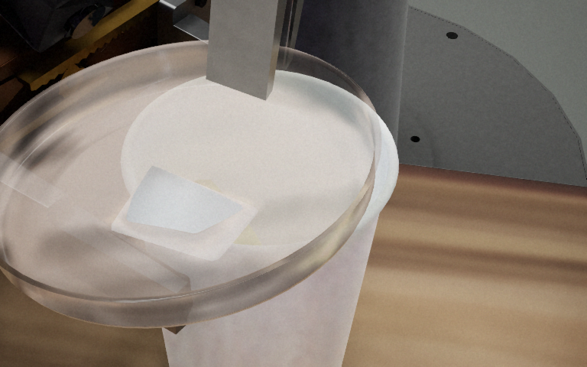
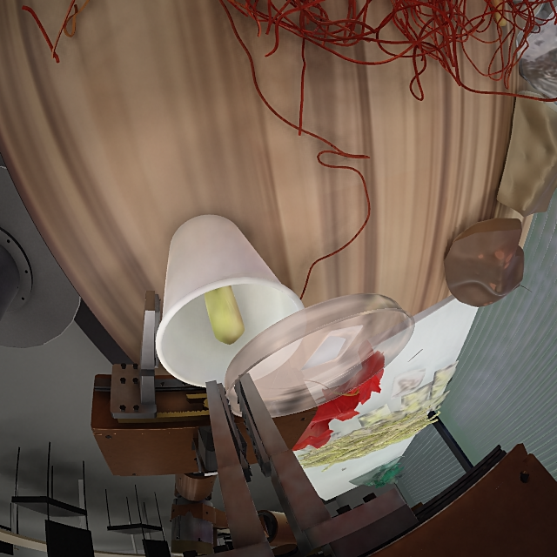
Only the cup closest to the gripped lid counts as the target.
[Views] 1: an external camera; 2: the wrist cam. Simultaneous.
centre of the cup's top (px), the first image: (260, 151)
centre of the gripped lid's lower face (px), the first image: (182, 190)
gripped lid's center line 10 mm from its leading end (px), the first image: (174, 156)
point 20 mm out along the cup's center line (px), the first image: (262, 89)
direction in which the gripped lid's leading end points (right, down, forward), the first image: [0.12, 0.77, 0.63]
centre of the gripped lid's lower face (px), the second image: (316, 356)
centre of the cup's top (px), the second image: (235, 344)
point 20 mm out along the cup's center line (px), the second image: (246, 379)
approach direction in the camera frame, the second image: [-0.34, -0.56, 0.76]
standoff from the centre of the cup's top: 14.1 mm
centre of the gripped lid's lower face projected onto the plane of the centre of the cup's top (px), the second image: (304, 335)
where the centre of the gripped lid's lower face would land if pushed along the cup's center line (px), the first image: (184, 234)

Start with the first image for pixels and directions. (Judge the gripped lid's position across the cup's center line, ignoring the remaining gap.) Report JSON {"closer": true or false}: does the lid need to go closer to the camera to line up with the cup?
{"closer": false}

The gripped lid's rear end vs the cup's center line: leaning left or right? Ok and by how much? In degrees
8.9° left

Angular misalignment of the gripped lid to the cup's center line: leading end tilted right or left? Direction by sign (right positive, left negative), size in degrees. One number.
8.9

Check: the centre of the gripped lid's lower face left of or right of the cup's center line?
left

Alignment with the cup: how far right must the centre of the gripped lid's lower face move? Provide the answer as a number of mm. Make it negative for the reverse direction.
18.6

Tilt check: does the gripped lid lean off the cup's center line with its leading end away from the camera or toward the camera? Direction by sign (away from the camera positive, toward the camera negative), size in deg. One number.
-4.0
